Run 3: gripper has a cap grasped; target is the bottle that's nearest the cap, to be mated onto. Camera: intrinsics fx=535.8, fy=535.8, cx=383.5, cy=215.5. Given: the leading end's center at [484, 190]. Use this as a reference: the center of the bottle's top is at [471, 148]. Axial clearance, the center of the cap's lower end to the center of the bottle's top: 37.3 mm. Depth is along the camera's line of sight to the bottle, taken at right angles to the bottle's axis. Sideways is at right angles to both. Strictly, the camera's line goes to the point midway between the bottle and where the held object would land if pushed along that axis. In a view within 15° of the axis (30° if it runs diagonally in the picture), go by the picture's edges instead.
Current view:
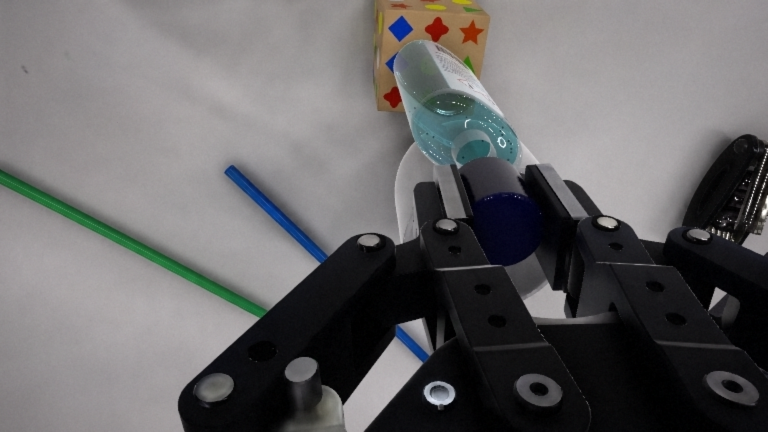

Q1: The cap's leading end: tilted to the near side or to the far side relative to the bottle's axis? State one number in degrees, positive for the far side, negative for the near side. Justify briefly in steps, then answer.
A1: If it were straight, the cap would be seen about 32° from end-on
It's seen about 29° from end-on
Its back end leans 32 - 29 = 3° to the near side, so its leading end points to the far side
So: 3
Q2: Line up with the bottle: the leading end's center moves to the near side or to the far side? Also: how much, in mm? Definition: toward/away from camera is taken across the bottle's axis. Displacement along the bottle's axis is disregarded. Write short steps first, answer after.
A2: Leading end at [484, 190], bottle at [471, 148]
Gap along the axis ≈ 37.3 mm
Pushed straight on, it lands at [461, 143]
Its miss has a component of 8.3 px to the near side
Scale that way ≈ 2.33 px/mm
Offset = 8.3 / 2.33 = 3.6 mm
So: far side, 3.6 mm
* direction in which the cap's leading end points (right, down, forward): [-0.02, -0.49, 0.87]
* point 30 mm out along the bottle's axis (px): [490, 184]
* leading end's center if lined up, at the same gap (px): [496, 195]
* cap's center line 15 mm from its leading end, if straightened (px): [496, 214]
